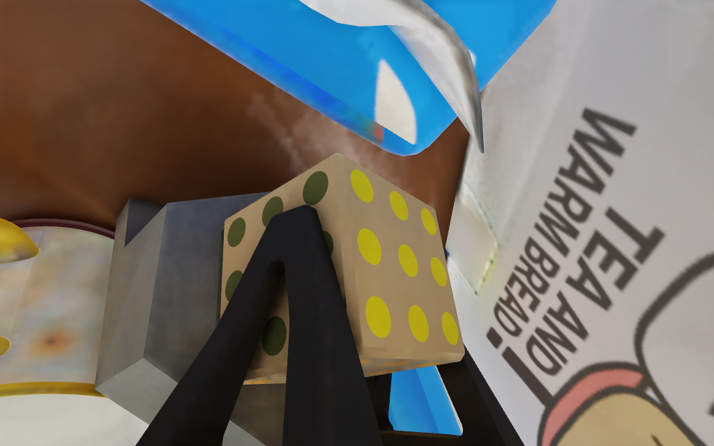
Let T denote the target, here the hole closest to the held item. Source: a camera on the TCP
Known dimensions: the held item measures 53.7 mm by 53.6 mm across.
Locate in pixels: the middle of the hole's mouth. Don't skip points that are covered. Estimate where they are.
(278, 298)

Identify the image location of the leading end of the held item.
(284, 304)

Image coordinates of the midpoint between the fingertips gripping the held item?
(355, 239)

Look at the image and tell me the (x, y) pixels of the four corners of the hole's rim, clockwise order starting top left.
(222, 223), (321, 257), (331, 370), (213, 359)

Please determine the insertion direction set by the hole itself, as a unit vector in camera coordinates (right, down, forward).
[-0.72, 0.45, 0.53]

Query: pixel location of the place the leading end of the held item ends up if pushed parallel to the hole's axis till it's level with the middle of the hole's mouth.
(253, 321)

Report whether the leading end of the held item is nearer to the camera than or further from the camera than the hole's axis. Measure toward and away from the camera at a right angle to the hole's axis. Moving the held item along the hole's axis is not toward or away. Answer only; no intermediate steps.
Nearer

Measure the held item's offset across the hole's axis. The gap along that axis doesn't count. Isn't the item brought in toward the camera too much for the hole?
Yes

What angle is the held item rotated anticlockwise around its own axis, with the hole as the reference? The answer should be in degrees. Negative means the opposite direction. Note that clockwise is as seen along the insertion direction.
4

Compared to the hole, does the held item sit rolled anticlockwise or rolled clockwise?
Anticlockwise

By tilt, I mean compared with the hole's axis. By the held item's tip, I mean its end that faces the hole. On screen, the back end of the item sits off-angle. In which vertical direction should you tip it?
Up
